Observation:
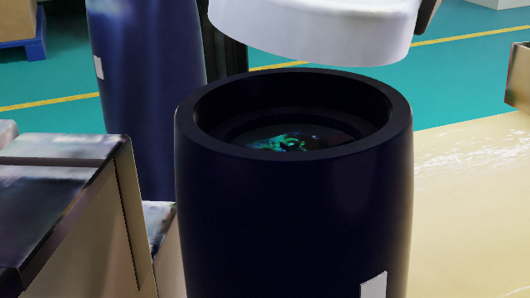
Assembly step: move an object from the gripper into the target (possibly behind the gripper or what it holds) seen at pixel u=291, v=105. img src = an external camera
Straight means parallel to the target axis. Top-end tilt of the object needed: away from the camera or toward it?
The top end needs tilting 2° away from the camera.

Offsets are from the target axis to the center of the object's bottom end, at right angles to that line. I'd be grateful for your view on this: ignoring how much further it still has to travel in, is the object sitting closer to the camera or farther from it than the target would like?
farther

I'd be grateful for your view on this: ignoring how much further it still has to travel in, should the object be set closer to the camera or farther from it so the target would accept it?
closer

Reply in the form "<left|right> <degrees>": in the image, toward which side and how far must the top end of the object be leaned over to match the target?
left 12

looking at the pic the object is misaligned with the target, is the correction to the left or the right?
to the left

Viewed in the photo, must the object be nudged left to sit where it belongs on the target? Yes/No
Yes

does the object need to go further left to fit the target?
yes
